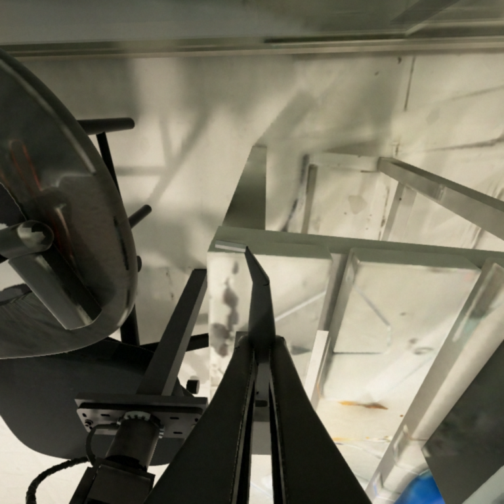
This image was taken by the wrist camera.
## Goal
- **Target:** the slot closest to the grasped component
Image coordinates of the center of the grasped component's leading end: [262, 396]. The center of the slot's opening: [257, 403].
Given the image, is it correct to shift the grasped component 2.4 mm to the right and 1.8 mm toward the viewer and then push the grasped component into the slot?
Not yet. That move goes the wrong way. Swing the grasped component's back end 17 deg away from the viewer, pivoting on its leading end. Shift the grasped component 2.4 mm to the left and 1.8 mm toward the viewer. Then slide it straight in.
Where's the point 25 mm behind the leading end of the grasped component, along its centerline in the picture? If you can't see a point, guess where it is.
[261, 376]
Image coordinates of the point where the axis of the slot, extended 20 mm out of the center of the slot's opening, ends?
[257, 376]
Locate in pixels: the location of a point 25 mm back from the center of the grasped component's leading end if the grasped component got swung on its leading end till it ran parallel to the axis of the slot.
[262, 360]
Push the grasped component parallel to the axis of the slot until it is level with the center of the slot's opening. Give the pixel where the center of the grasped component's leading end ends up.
[262, 399]
